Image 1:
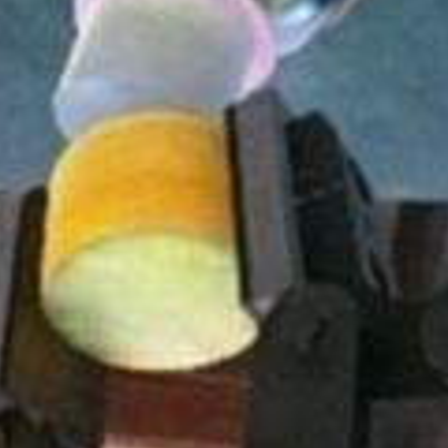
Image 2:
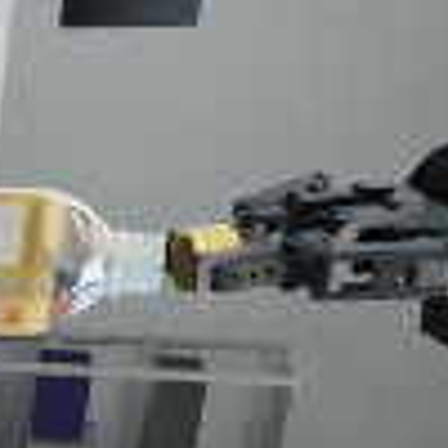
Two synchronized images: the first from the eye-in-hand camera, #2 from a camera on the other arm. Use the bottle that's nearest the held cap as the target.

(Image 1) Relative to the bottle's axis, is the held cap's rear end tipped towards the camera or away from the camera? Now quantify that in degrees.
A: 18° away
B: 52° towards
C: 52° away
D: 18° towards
D
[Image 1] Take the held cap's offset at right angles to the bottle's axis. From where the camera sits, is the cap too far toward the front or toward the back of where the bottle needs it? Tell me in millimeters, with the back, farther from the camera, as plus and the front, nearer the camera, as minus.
-4.0 mm
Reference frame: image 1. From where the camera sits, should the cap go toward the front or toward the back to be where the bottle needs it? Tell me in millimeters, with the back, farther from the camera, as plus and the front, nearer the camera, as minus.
+4.0 mm
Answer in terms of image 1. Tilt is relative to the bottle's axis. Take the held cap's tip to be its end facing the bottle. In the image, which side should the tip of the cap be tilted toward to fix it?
Right
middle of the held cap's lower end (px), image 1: (161, 192)
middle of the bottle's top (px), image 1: (136, 133)
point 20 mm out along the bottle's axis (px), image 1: (95, 246)
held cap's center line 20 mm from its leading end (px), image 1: (161, 301)
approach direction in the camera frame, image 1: [0.25, -0.78, 0.57]
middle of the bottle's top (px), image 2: (161, 264)
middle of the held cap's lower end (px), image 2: (183, 263)
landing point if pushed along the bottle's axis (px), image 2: (161, 262)
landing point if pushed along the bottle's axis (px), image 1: (181, 135)
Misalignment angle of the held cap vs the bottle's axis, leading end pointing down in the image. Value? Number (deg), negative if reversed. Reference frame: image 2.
11
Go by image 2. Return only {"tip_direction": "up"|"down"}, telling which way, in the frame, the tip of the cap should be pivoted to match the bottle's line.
{"tip_direction": "up"}
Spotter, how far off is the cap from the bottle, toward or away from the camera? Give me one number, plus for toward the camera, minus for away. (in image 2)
-7.5 mm
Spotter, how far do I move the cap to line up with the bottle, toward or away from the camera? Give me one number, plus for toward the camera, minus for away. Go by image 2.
+7.5 mm
